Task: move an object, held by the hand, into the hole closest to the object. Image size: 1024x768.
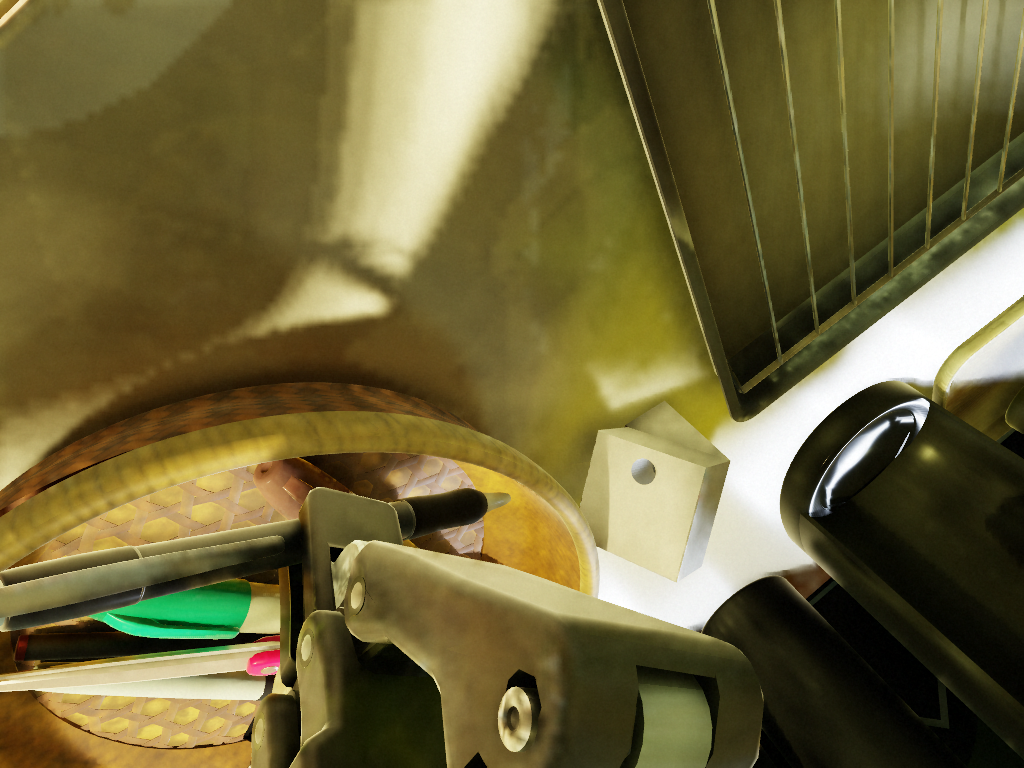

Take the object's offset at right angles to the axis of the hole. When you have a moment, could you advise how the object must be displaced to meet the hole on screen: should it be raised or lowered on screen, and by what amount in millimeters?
Lowered, 2.1 mm
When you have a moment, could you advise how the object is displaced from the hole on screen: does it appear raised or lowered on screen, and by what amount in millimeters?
Raised, 2.1 mm
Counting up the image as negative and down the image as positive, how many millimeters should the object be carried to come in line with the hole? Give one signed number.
+2.1 mm
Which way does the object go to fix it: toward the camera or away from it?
Toward the camera, 6.0 mm.
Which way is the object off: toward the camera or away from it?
Away from the camera, 6.0 mm.
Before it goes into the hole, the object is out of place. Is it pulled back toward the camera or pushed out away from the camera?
Pushed out
